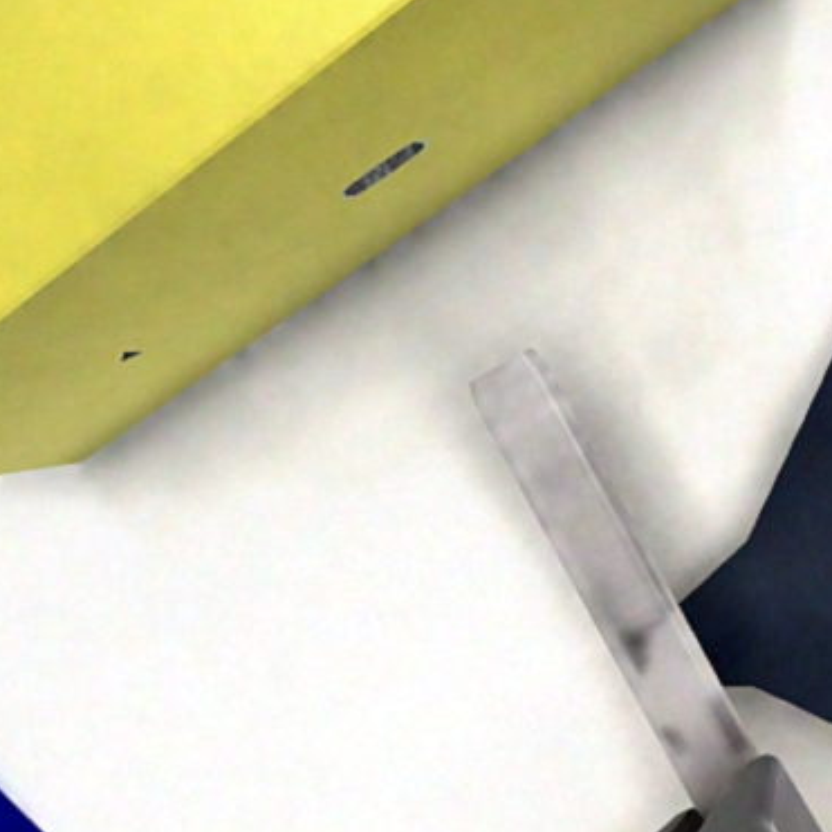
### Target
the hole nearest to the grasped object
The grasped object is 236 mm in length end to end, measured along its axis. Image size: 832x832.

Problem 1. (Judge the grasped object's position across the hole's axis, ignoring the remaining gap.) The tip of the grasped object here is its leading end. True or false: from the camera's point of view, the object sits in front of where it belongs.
True
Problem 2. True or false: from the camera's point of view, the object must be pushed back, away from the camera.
True
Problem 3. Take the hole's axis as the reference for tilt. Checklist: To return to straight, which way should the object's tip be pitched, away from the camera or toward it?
The tip should be pitched 3° away from the camera.
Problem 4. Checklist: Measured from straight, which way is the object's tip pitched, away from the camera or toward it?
The tip is pitched 3° toward the camera.
